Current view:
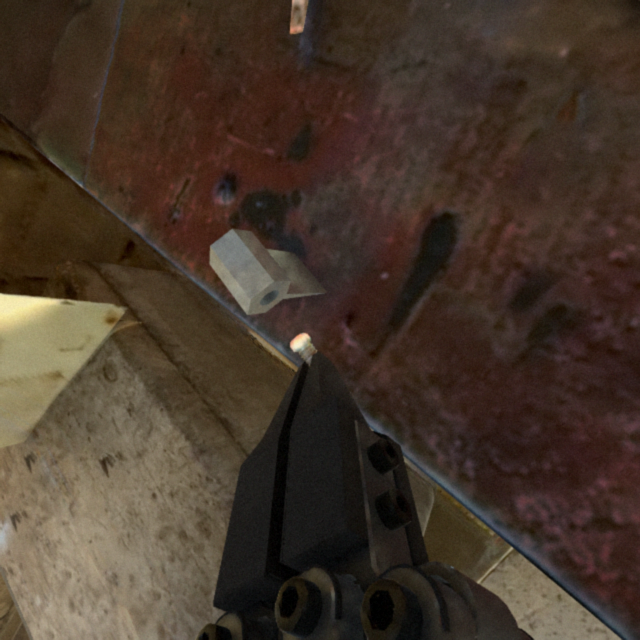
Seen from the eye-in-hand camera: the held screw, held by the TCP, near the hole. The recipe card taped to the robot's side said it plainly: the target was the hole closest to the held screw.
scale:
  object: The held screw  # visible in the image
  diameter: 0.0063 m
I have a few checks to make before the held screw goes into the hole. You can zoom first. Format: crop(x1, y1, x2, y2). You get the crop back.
crop(240, 280, 340, 380)
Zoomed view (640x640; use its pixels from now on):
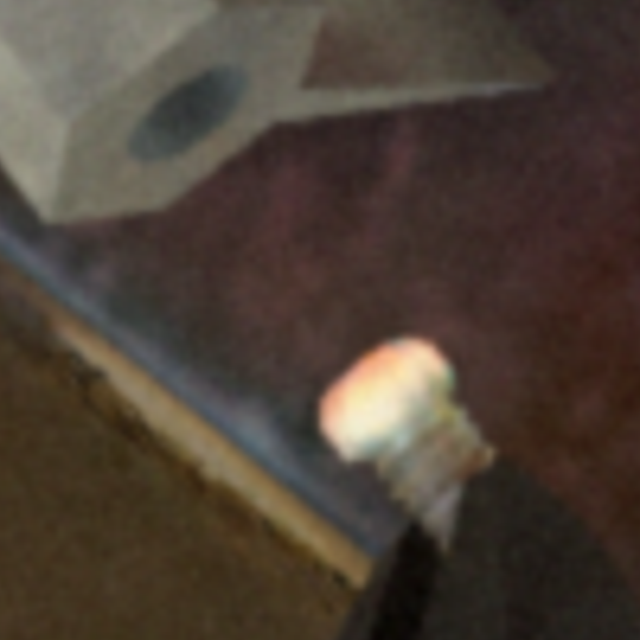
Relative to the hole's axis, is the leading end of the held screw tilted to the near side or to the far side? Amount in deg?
Near side, 7°
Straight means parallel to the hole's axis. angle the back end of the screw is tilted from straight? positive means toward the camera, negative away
-7°
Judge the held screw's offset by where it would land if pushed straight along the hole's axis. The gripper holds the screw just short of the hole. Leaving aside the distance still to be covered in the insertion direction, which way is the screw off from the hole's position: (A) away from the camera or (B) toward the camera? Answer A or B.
B
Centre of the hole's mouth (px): (189, 114)
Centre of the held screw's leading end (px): (361, 367)
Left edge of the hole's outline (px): (131, 158)
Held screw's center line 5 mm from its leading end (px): (427, 452)
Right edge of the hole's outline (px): (246, 71)
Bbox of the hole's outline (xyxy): [128, 64, 248, 164]
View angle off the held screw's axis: 80°
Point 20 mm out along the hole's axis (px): (430, 426)
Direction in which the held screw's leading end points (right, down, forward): [-0.62, -0.77, 0.17]
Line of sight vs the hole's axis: 66°
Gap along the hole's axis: 16.5 mm
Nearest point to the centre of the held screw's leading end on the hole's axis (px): (386, 369)
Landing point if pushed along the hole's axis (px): (160, 107)
